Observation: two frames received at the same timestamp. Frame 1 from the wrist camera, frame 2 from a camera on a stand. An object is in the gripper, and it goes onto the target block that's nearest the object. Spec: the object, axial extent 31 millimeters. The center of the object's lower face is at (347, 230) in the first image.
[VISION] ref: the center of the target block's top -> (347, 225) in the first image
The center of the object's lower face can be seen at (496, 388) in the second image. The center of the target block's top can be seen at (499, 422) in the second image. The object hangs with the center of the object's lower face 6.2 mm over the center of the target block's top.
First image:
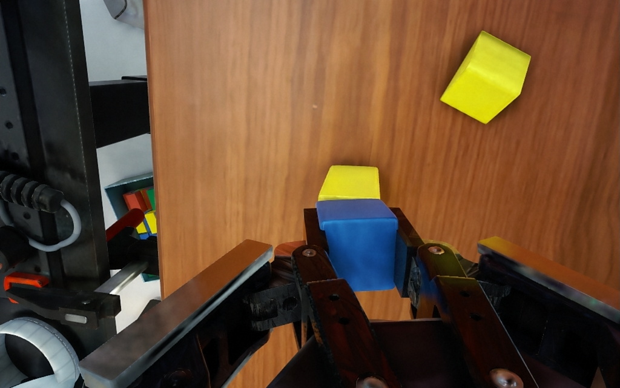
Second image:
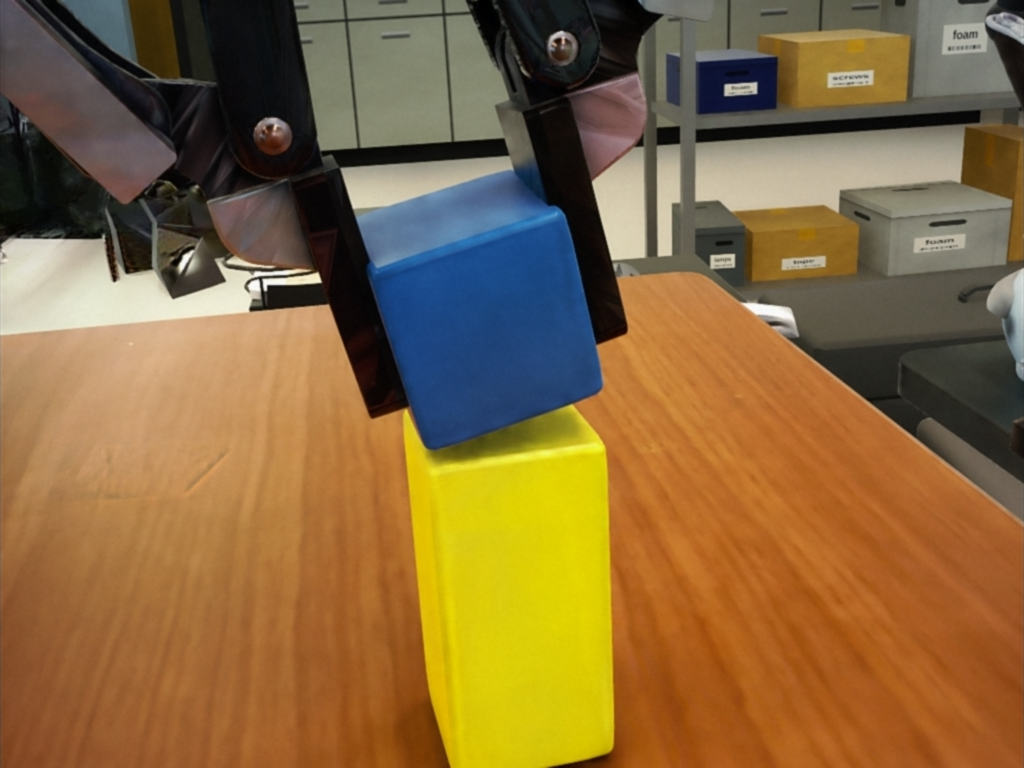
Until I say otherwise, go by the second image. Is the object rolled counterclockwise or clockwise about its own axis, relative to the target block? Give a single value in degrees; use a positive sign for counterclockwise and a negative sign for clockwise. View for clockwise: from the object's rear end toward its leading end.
+1

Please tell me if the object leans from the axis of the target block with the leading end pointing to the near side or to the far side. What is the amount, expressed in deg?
6° to the far side

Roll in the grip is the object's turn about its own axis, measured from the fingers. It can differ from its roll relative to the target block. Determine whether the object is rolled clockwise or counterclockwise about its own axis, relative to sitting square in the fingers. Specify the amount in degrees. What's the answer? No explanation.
2° counterclockwise

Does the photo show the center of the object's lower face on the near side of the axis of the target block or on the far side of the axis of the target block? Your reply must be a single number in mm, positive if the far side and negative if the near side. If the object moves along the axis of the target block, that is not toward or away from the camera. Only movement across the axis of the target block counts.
-0.5

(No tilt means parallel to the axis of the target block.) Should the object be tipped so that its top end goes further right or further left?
right
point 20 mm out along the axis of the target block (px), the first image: (344, 243)
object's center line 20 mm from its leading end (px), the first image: (354, 246)
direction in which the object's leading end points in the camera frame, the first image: [-0.05, -0.24, 0.97]
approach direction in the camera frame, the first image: [0.15, -0.31, 0.94]
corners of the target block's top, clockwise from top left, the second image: (400, 403), (559, 382), (609, 442), (426, 468)
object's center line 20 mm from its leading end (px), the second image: (465, 278)
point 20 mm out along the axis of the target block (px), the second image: (491, 307)
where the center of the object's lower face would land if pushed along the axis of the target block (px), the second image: (498, 423)
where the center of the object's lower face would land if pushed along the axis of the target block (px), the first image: (348, 225)
